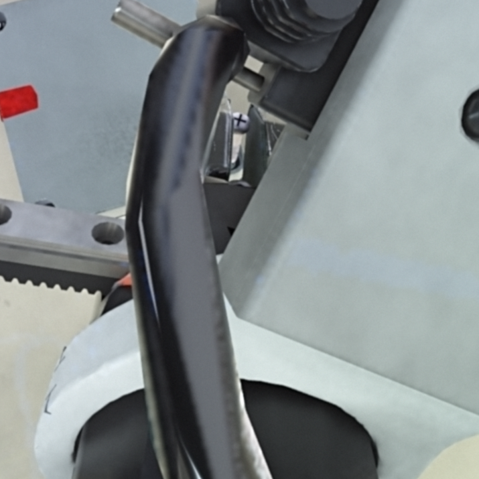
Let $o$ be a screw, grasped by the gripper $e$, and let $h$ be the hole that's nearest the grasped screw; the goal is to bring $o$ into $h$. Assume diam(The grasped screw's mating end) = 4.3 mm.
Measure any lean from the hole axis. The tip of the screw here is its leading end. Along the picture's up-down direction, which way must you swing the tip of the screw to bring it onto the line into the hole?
Upward

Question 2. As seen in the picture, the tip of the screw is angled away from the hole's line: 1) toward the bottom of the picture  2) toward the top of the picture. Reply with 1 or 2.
1

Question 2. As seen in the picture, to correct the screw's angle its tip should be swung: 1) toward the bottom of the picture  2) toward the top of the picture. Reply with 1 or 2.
2

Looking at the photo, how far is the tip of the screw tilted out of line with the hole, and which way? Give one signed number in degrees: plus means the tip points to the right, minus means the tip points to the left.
-5°
